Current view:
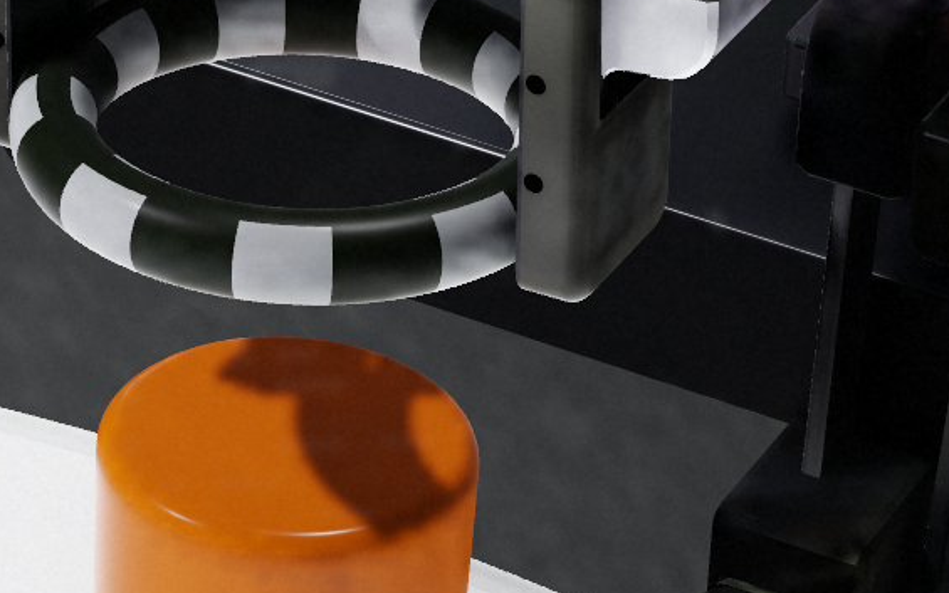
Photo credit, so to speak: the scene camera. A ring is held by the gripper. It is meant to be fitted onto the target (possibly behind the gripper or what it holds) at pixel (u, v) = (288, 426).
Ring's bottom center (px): (303, 170)
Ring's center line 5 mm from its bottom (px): (305, 127)
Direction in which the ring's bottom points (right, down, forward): [-0.04, 0.86, 0.50]
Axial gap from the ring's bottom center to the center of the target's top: 3.28 cm
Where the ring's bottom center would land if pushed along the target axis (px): (288, 437)

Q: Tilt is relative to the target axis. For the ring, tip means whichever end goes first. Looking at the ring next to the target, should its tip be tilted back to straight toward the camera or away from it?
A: Its tip should be tilted back away from the camera.

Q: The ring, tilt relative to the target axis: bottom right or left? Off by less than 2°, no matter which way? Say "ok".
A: ok

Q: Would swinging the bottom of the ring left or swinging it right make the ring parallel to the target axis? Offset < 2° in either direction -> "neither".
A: neither

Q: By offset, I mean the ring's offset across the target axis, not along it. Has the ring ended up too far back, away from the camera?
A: No

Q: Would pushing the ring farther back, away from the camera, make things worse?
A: No
